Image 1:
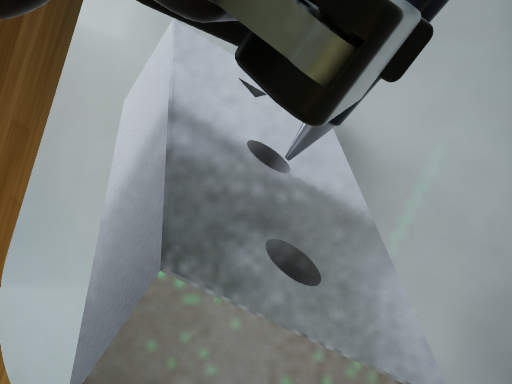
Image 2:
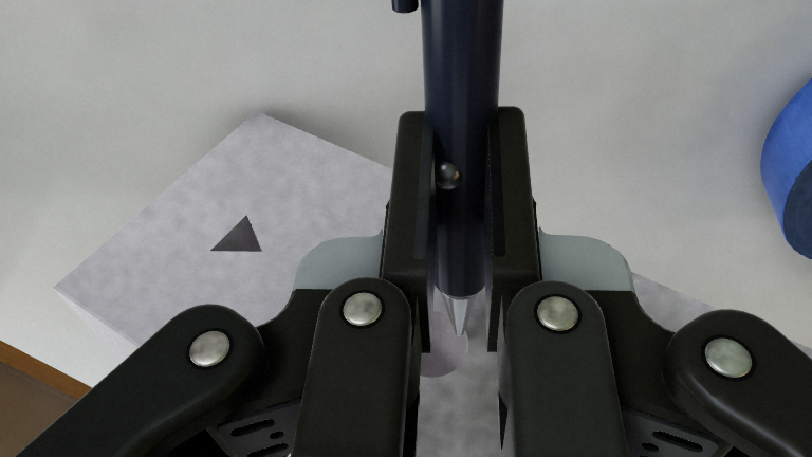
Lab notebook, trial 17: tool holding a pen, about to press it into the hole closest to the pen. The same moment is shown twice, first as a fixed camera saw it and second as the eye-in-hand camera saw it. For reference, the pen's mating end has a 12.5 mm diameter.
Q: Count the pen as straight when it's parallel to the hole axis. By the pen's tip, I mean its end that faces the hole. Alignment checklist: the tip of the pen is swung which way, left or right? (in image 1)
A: left
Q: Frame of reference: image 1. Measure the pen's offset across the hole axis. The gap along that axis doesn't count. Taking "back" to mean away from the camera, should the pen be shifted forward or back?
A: back
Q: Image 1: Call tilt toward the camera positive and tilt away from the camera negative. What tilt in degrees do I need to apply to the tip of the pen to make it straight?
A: -6°
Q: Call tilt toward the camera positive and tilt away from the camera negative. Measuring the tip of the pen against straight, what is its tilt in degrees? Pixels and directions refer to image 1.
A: +6°
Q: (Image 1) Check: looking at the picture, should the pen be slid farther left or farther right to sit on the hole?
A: Farther left
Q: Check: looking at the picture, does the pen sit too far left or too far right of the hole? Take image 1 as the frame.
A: Too far right
